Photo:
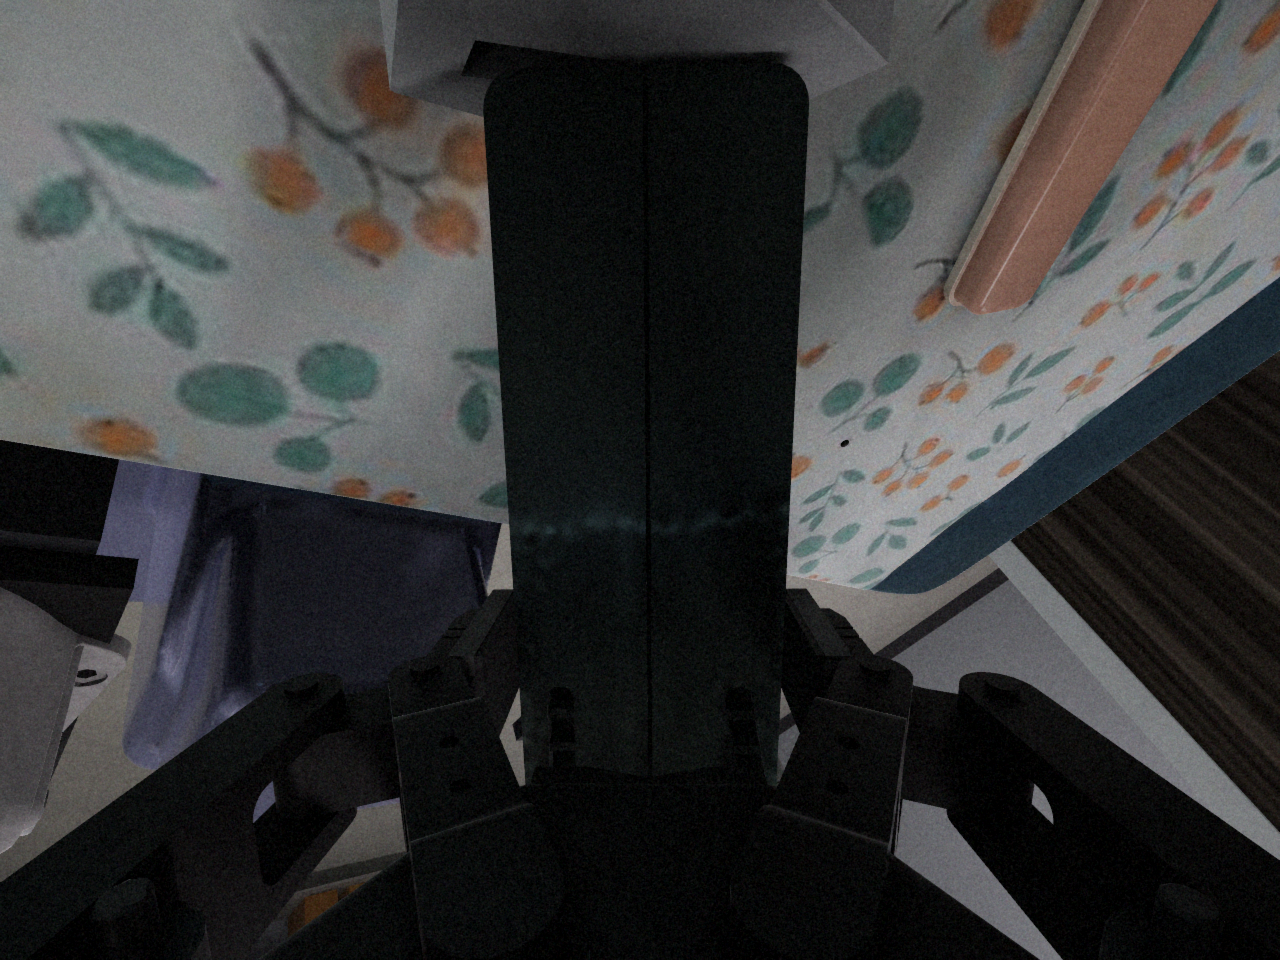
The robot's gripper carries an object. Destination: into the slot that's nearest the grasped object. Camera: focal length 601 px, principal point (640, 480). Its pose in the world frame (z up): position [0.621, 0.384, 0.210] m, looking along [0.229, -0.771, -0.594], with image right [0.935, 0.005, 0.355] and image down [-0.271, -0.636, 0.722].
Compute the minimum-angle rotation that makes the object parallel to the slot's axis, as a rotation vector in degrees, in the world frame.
[4, 0, 1]

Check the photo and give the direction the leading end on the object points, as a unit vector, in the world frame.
[0.20, 0.79, -0.57]

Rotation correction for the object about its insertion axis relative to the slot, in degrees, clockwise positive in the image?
+25

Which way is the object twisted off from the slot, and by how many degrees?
Counterclockwise, 25°

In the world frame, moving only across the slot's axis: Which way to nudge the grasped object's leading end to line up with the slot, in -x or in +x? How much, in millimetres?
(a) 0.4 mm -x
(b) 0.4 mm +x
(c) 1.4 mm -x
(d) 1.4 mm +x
c

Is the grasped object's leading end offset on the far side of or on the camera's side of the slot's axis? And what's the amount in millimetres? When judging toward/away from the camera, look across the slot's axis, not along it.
7.1 mm to the camera's side

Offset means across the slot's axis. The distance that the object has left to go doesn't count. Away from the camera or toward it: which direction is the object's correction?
Away from the camera.

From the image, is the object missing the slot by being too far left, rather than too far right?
No

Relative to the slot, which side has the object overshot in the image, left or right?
Right

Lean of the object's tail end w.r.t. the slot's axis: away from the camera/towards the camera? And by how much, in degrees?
4 degrees towards

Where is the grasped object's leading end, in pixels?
(645, 82)

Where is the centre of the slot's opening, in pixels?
(627, 80)

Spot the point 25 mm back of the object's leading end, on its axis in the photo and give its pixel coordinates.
(646, 217)

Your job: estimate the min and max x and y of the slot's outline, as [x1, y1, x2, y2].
[460, 40, 783, 109]

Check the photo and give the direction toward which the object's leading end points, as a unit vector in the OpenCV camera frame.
[-0.01, -0.97, -0.23]

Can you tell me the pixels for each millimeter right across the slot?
4.8

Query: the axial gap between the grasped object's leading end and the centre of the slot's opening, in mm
2.6

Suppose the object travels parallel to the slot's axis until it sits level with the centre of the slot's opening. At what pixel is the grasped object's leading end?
(645, 67)
